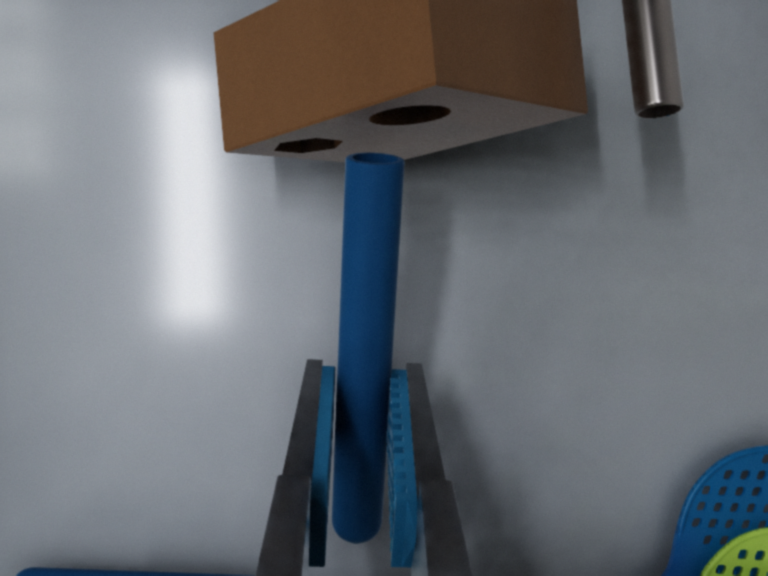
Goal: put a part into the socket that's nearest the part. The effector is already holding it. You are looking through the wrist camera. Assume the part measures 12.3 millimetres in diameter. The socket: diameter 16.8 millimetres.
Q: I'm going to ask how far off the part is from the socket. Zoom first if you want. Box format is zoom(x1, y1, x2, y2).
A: zoom(230, 20, 550, 340)
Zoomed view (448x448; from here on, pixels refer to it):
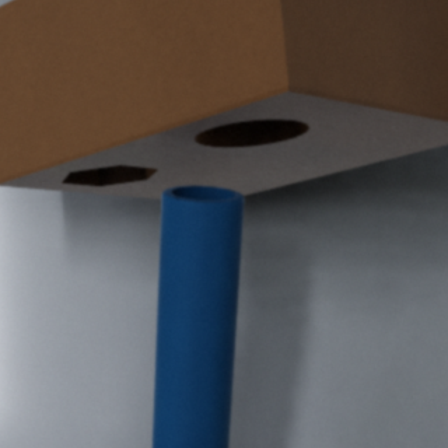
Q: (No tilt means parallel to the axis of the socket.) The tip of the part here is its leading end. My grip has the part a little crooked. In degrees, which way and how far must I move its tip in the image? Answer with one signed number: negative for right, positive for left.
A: 9°
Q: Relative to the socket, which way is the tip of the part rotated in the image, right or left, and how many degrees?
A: Right, 9 degrees
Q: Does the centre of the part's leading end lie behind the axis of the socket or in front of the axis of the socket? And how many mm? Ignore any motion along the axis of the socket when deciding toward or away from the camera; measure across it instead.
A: 2.2 mm behind
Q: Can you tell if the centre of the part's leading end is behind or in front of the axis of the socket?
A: behind
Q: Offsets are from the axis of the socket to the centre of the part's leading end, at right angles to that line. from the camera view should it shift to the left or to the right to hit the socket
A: to the right
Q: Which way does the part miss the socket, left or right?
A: left
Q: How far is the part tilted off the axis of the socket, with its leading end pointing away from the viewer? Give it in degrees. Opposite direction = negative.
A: -22
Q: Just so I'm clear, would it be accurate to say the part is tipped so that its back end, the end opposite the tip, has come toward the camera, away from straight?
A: No
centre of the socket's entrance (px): [251, 134]
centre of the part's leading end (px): [203, 193]
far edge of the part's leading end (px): [205, 185]
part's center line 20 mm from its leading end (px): [196, 321]
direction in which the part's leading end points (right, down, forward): [0.05, -0.94, -0.35]
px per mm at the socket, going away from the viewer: 1.5
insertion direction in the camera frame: [-0.09, -1.00, 0.03]
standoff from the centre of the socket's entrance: 7.6 mm
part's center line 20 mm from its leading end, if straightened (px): [215, 327]
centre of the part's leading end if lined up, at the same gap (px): [256, 185]
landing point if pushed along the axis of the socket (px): [198, 142]
